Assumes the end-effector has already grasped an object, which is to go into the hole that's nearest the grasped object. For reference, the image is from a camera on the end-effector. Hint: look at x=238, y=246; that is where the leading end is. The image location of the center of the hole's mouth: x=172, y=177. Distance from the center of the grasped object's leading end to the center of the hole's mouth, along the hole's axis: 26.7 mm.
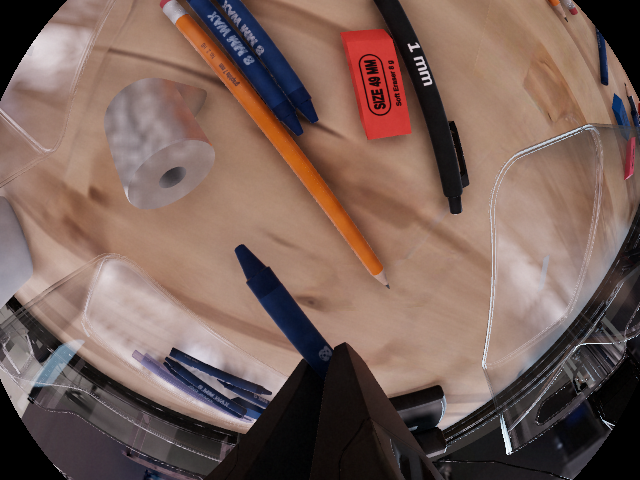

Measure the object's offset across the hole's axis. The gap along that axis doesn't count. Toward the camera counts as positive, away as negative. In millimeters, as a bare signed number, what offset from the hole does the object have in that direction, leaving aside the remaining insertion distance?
-4
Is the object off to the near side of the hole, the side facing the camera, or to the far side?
far
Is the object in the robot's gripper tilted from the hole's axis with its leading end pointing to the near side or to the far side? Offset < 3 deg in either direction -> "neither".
neither
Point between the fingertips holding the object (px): x=333, y=360
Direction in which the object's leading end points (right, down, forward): [-0.58, -0.82, -0.02]
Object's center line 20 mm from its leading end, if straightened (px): x=281, y=306
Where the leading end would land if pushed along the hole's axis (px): x=192, y=173
